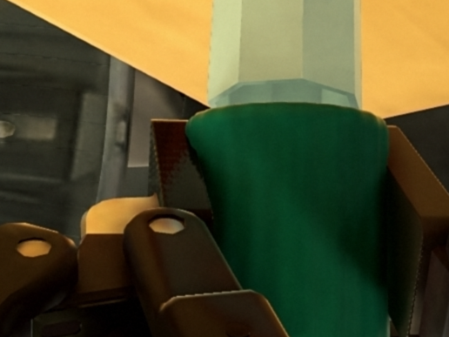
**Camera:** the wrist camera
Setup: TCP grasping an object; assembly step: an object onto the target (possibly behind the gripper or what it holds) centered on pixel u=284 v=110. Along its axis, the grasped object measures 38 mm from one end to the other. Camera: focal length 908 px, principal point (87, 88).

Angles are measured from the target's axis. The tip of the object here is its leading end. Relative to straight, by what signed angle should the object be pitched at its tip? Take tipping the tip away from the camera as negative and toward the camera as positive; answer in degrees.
-11°
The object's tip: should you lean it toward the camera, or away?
away
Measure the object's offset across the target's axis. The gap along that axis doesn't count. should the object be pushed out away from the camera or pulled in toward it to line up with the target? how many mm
pushed out away from the camera, 10.6 mm
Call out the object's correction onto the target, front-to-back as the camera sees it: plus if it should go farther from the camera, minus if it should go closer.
+10.6 mm
